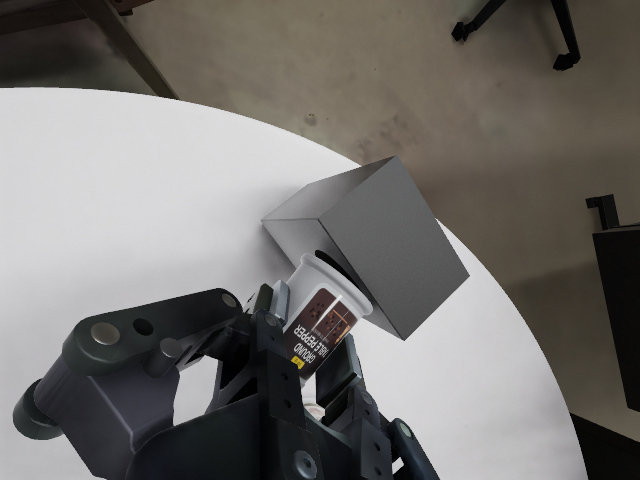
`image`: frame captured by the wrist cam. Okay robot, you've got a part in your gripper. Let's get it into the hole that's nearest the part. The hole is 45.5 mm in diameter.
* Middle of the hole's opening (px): (341, 281)
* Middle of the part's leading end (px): (338, 281)
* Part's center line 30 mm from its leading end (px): (299, 327)
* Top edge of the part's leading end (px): (305, 252)
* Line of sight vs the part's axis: 81°
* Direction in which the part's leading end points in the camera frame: [0.64, -0.74, 0.21]
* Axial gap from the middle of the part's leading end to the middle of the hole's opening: 4.8 mm
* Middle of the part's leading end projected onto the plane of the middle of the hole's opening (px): (345, 275)

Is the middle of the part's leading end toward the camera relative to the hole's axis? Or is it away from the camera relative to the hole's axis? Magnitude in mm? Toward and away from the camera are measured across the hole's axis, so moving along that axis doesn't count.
Hard to tell from this view: probably between 26.0 mm toward and 15.0 mm toward. A closer look or another angle would help.

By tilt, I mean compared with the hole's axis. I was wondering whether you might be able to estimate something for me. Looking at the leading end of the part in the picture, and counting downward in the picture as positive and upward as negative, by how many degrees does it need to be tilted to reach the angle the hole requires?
+9°

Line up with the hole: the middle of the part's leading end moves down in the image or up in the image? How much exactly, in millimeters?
Down, 1.2 mm

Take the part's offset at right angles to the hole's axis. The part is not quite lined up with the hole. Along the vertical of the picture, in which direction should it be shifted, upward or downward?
Downward
